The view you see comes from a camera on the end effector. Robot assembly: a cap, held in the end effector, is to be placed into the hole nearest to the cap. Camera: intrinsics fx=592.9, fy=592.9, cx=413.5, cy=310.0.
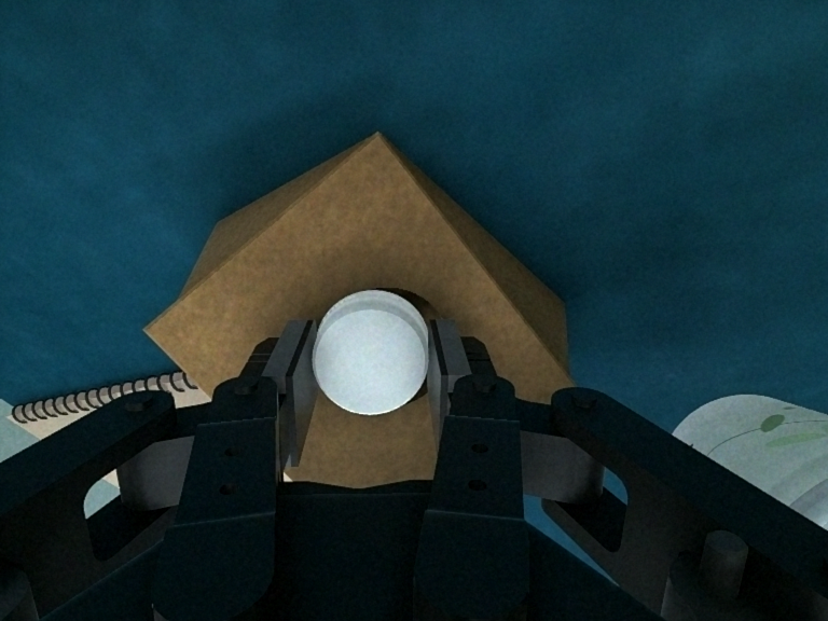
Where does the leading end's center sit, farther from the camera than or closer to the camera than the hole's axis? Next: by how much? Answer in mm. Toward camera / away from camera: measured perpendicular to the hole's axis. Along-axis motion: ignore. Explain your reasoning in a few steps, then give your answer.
Leading end at [373, 343], hole at [386, 348]
Gap along the axis ≈ 1.5 mm
Pushed straight in, it lands at [373, 341]
Its miss has a component of 7.3 px closer to the camera
Scale that way ≈ 3.38 px/mm
Offset = 7.3 / 3.38 = 2.2 mm
Final answer: 2.2 mm closer
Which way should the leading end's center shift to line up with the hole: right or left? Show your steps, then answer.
Leading end at [373, 343], hole at [386, 348]
Gap along the axis ≈ 1.5 mm
Pushed straight in, it lands at [373, 341]
Its miss has a component of 13.4 px left
Scale that way ≈ 3.55 px/mm
Offset = 13.4 / 3.55 = 3.8 mm
Final answer: Right
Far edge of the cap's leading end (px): [374, 395]
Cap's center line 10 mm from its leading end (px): [372, 354]
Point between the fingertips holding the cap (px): [372, 362]
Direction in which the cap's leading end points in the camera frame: [-0.04, -0.25, 0.97]
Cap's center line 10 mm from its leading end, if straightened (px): [373, 355]
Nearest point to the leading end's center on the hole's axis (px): [387, 350]
